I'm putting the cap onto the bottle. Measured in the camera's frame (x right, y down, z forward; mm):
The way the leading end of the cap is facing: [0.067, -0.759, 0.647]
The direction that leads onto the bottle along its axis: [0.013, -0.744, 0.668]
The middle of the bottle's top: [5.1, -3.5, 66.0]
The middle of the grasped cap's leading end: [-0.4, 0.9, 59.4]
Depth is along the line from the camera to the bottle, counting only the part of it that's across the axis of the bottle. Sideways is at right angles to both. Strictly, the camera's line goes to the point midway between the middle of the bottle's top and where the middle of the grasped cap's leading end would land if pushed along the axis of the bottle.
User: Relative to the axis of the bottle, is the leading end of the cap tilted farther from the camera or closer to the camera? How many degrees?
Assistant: closer, 1 deg
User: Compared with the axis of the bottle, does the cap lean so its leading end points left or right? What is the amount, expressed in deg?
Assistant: right, 3 deg
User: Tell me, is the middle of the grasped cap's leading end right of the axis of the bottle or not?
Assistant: no
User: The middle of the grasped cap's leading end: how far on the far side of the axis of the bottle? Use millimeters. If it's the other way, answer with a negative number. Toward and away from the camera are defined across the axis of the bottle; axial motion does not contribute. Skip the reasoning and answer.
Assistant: -2.2
